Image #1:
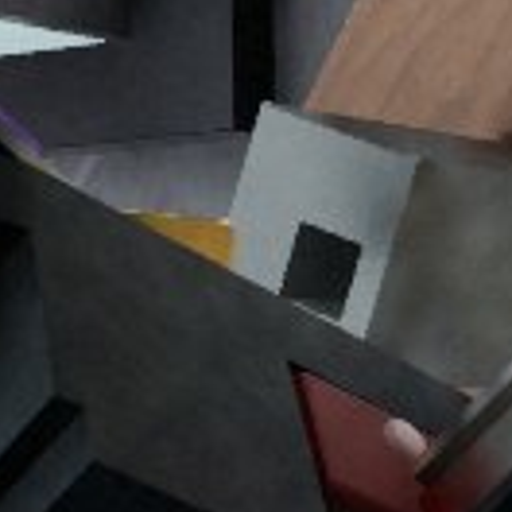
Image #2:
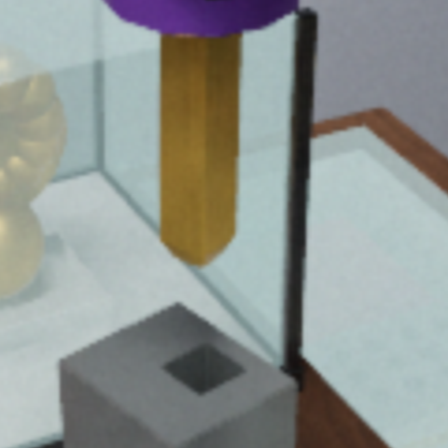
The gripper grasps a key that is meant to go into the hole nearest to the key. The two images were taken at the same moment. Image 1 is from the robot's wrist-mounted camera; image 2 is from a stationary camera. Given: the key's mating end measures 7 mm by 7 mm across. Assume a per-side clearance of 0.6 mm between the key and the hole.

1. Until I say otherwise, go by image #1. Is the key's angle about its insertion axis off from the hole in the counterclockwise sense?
Yes.
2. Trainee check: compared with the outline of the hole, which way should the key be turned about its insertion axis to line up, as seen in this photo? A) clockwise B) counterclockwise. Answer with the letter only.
A
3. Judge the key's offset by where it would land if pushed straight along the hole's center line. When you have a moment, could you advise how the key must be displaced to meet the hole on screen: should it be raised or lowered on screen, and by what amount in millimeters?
Lowered, 0.7 mm
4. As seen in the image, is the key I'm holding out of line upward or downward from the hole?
upward
